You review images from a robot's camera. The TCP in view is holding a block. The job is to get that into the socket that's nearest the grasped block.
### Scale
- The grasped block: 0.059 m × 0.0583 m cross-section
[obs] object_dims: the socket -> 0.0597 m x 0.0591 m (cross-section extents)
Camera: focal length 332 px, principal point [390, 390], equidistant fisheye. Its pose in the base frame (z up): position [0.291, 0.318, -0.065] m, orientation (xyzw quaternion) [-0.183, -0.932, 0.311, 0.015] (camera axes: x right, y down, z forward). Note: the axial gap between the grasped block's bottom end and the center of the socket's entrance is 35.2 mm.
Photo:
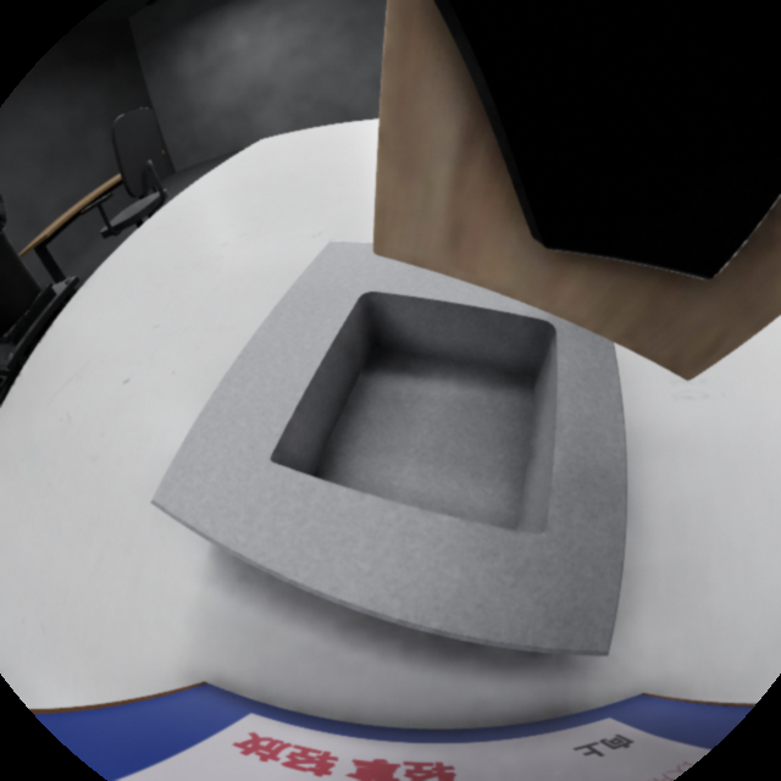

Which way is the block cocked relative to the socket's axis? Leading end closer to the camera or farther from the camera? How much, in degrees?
9° farther
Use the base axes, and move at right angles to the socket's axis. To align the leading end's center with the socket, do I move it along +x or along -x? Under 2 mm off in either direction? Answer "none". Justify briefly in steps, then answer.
Move right ≈ -20.8 mm, along [-0.77, 0.63, 0.00]
Move farther from the camera ≈ -22.2 mm, along [-0.63, -0.77, 0.00]
x: -20.8 × -0.77 + -22.2 × -0.63 = 30.0 mm
Answer: +x
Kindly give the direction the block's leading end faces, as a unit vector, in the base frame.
[0.07, -0.25, -0.96]
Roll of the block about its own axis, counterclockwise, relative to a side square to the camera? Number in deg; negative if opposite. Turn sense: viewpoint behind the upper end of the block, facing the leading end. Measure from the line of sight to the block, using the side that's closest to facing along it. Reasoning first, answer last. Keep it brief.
Across its leading end, its midline runs from [421, 170] to [664, 273]
Square to the camera, that would run from [434, 158] to [667, 294]
So it's rolled about 15° counterclockwise
Answer: 15
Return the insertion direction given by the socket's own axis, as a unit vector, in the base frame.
[0.00, 0.00, -1.00]
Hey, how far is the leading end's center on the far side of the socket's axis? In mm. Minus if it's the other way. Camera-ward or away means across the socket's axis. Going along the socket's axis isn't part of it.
22.2
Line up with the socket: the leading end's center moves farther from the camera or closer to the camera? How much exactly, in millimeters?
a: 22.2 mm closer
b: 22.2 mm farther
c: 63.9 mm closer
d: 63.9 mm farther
a
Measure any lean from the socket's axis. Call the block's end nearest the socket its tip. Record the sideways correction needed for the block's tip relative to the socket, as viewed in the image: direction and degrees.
Right, 12°
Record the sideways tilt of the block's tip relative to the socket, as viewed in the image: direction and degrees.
Left, 12°
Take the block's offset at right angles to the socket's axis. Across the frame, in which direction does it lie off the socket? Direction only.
right
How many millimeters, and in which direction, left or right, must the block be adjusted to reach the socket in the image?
20.8 mm, left
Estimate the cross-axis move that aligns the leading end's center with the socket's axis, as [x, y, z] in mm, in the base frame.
[30.1, 4.0, 0.0]
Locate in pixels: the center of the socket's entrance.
[434, 381]
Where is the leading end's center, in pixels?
[556, 216]
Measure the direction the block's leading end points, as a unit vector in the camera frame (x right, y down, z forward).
[-0.07, 0.40, 0.91]
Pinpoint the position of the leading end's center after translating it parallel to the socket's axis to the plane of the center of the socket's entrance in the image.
[527, 335]
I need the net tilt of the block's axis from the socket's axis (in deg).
15
